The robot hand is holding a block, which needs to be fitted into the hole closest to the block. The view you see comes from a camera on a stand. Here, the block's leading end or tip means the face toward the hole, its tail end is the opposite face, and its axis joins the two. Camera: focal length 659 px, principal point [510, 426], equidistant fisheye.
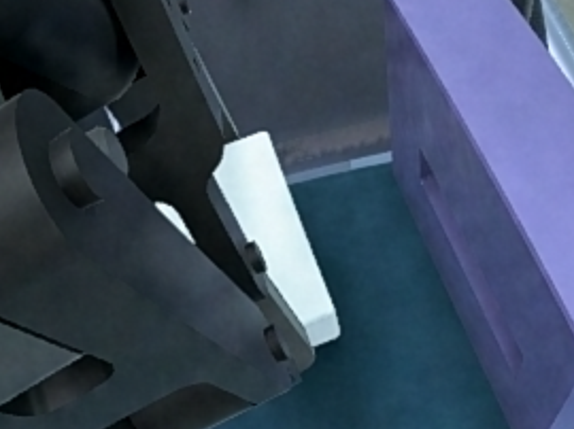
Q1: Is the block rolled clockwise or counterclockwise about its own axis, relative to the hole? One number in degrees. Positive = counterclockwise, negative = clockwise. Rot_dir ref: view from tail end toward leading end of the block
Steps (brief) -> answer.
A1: Across its leading end, its midline runs from [270, 144] to [339, 324]
Matched to the hole, that would run from [270, 143] to [339, 325]
So it's rolled about 1° counterclockwise
Final answer: 1
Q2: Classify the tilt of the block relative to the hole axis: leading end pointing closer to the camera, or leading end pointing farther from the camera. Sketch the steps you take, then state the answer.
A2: If it were straight, the block would be seen about 89° from end-on
It's seen about 87° from end-on
Its tail end leans 89 - 87 = 2° closer to the camera, so its leading end points farther from the camera
Final answer: Farther
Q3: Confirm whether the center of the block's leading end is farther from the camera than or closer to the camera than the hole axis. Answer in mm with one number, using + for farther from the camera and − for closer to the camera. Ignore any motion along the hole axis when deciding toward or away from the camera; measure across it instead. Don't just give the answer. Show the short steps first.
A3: Leading end at [300, 225], hole at [465, 257]
Gap along the axis ≈ 31.2 mm
Pushed straight in, it lands at [426, 183]
Its miss has a component of 14.4 px farther from the camera
Scale that way ≈ 1.01 px/mm
Offset = 14.4 / 1.01 = 14.3 mm
Final answer: 14.3
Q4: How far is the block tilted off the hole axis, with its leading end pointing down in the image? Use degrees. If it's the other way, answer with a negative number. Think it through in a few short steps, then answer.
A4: Leading end at [300, 225]
10 mm back along its center line: [259, 240]
If it were straight, that would be at [259, 240]
The difference has a component of 0.2 px down in the image
At about 4.29 px/mm, that's 0.2 / 4.29 = 0.0 mm
Its tail end leans asin(0.0 / 10) = 0° that way
Final answer: 0
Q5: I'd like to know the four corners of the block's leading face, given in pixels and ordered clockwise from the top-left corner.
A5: [266, 128], [335, 311], [342, 337], [274, 159]
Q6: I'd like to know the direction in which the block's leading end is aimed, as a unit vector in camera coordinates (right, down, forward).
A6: [0.90, -0.37, 0.24]
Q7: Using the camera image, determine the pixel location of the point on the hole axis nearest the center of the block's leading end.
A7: [329, 305]
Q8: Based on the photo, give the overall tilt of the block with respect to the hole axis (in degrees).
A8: 2
